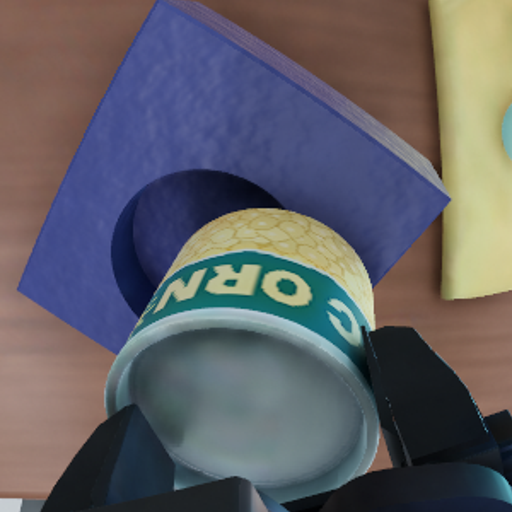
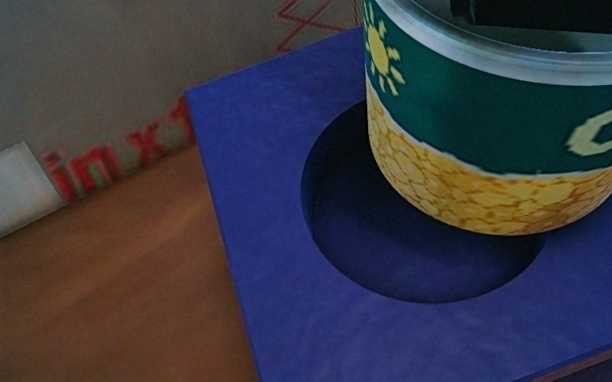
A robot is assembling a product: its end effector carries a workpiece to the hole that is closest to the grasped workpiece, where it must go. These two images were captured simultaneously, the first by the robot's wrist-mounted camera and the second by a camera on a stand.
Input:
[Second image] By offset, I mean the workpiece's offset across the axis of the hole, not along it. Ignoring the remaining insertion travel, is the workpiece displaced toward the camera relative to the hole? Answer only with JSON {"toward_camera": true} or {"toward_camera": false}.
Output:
{"toward_camera": false}
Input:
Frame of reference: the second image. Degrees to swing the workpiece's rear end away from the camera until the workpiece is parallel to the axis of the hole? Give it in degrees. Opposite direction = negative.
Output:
0
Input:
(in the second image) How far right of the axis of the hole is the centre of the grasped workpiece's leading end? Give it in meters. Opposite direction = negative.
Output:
0.0149
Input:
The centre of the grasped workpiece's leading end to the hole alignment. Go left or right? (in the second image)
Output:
Left
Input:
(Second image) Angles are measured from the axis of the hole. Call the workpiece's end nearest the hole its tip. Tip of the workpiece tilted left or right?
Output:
Left
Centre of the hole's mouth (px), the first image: [206, 269]
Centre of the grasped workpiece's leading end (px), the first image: [269, 303]
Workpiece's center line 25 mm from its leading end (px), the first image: [258, 350]
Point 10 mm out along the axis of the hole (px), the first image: [199, 283]
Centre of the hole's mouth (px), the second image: [422, 181]
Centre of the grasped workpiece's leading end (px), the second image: [491, 124]
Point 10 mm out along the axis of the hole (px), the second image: [423, 161]
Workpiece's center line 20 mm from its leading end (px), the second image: [508, 72]
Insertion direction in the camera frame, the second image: [0.17, 0.49, 0.85]
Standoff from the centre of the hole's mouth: 0.0058 m
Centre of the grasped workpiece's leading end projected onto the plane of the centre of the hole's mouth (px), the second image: [487, 137]
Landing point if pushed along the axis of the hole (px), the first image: [272, 294]
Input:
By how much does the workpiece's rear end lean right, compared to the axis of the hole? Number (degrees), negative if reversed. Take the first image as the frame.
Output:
1
